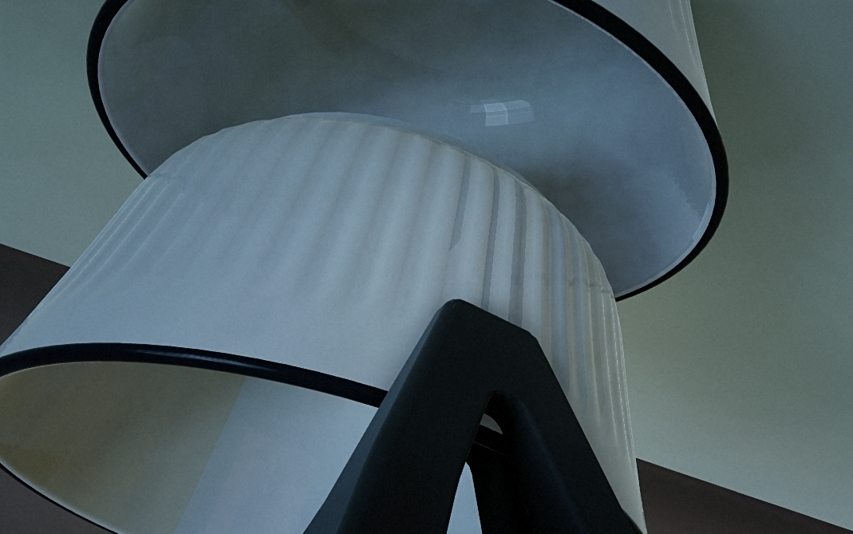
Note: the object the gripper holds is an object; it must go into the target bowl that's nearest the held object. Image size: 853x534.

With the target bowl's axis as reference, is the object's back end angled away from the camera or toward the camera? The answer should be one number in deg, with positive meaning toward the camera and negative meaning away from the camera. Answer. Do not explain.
4
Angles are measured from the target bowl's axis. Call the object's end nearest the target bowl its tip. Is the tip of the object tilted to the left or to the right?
The tip is tilted to the right.
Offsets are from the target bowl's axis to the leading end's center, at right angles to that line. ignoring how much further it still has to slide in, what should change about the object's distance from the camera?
make it closer
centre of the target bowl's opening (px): [408, 175]
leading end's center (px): [393, 236]
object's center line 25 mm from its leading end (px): [360, 349]
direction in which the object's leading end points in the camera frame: [0.18, -0.85, 0.49]
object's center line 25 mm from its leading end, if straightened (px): [365, 353]
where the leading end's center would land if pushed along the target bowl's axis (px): [397, 221]
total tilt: 4 degrees
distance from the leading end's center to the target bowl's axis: 17.6 mm
